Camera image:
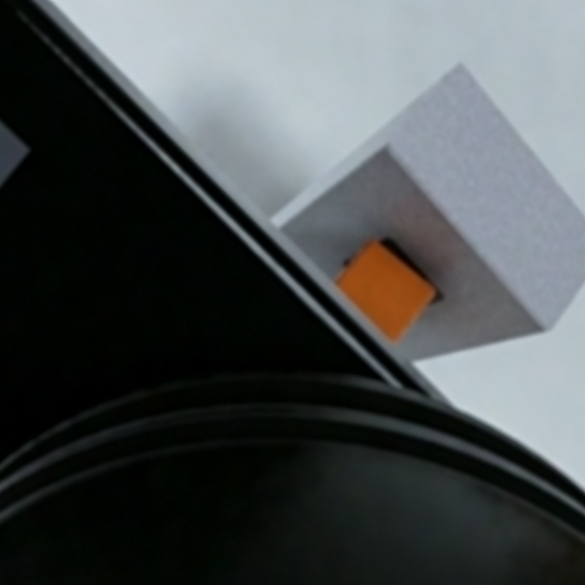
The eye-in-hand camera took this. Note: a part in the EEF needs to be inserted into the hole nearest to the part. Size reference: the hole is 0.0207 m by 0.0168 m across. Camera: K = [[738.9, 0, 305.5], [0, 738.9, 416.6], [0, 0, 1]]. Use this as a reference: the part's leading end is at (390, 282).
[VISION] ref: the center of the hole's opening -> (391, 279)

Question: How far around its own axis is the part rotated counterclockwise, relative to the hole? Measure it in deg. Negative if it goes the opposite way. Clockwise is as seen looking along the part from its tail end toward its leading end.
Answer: 15
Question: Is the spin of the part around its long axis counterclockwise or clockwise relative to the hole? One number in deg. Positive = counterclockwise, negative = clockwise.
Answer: 15
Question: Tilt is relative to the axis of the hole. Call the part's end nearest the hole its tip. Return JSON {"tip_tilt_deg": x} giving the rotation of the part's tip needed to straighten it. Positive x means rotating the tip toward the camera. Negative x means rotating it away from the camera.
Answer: {"tip_tilt_deg": -2}
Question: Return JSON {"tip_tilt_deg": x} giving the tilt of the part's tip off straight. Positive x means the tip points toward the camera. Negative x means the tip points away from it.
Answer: {"tip_tilt_deg": 2}
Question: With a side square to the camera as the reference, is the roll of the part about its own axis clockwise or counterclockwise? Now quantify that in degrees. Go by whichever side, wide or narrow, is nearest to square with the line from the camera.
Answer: Counterclockwise, 1°
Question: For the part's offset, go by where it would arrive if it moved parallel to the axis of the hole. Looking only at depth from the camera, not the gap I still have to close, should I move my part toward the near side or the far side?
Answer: Toward the far side.
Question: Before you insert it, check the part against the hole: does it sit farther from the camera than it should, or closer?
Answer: Closer
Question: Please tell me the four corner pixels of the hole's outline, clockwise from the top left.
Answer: (341, 262), (390, 235), (446, 298), (392, 317)
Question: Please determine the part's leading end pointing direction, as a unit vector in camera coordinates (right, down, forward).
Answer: [0.60, -0.75, 0.28]
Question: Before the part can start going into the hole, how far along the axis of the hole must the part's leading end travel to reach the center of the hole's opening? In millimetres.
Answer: 2.3 mm
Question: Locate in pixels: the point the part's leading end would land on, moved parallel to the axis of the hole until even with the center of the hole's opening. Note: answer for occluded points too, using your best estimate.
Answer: (396, 274)
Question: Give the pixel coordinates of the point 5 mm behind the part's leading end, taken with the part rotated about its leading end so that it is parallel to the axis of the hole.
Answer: (376, 299)
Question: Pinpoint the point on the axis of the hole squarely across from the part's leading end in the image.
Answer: (385, 287)
